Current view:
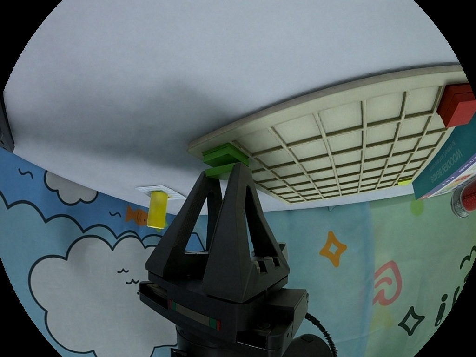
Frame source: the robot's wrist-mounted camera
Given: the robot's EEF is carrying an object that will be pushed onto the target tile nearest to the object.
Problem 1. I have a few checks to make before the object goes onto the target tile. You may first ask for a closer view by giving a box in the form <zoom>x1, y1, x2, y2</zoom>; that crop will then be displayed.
<zoom>170, 110, 280, 220</zoom>
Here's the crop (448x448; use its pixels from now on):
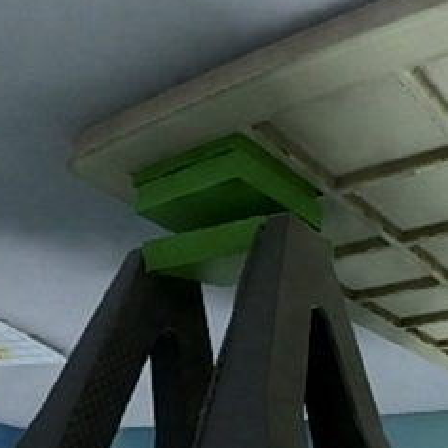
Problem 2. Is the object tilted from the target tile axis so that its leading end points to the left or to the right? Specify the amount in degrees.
Left, 7°
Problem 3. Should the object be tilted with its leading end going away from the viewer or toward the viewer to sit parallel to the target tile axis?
Away
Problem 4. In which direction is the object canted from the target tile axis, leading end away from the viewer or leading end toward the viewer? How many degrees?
Toward, 10°
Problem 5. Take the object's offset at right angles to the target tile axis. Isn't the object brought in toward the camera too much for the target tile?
Yes
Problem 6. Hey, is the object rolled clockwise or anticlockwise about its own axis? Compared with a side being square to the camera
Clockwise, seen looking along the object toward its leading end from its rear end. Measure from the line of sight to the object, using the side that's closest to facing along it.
Anticlockwise
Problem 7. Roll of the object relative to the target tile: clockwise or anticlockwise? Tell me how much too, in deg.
Clockwise, 7°
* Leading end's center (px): x=240, y=241
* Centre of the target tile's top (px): x=228, y=222
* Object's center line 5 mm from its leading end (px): x=241, y=268
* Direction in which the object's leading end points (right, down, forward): [-0.07, -0.98, 0.17]
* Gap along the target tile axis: 4.3 mm
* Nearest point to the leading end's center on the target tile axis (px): x=226, y=243
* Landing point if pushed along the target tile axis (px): x=241, y=219
